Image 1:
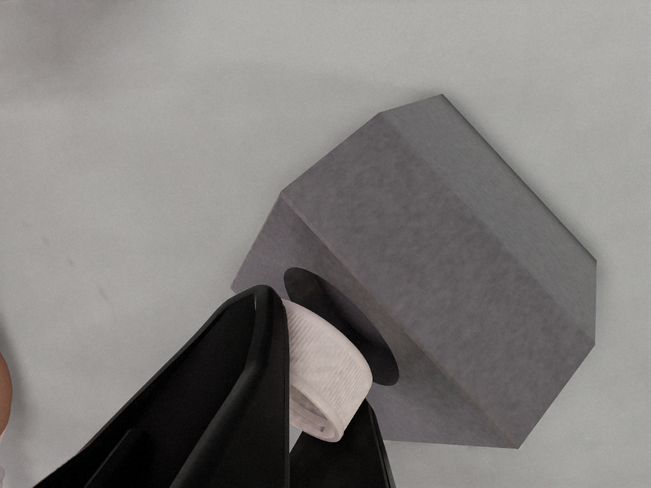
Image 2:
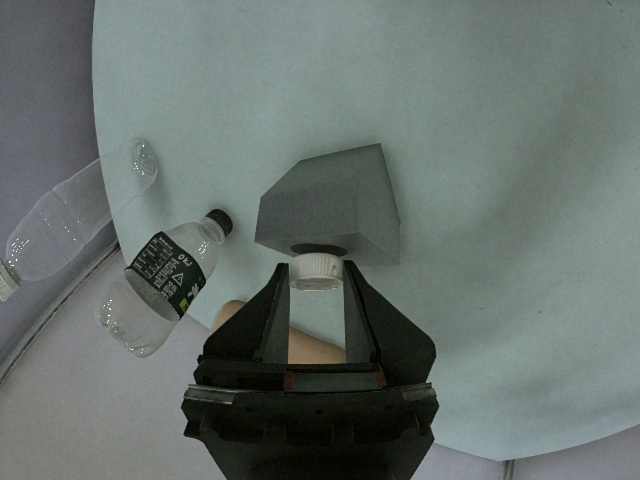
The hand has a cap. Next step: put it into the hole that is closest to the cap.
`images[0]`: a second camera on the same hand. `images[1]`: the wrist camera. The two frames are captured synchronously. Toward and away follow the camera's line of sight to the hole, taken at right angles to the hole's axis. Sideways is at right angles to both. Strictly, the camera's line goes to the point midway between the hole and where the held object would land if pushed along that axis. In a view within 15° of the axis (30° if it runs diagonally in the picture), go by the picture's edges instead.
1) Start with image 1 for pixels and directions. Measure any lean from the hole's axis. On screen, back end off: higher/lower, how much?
Lower, 9°
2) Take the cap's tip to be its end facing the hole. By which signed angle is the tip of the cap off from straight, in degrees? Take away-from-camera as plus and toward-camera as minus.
+3°
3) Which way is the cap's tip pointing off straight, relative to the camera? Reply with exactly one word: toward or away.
away
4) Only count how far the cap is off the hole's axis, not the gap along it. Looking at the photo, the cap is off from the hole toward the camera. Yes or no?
Yes
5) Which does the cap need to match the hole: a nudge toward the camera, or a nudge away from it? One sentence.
It needs a nudge away from the camera.
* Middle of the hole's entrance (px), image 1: (338, 327)
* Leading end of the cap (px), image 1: (316, 341)
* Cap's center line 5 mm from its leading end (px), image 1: (302, 360)
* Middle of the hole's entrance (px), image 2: (319, 251)
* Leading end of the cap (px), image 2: (315, 260)
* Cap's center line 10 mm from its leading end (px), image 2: (316, 277)
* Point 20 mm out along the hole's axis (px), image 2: (316, 285)
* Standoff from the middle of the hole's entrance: 6.0 mm
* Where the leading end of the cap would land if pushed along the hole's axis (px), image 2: (316, 250)
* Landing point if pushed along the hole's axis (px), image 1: (335, 322)
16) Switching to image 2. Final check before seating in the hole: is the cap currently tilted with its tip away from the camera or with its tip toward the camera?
It is tilted with its tip 8° away from the camera.
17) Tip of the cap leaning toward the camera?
No
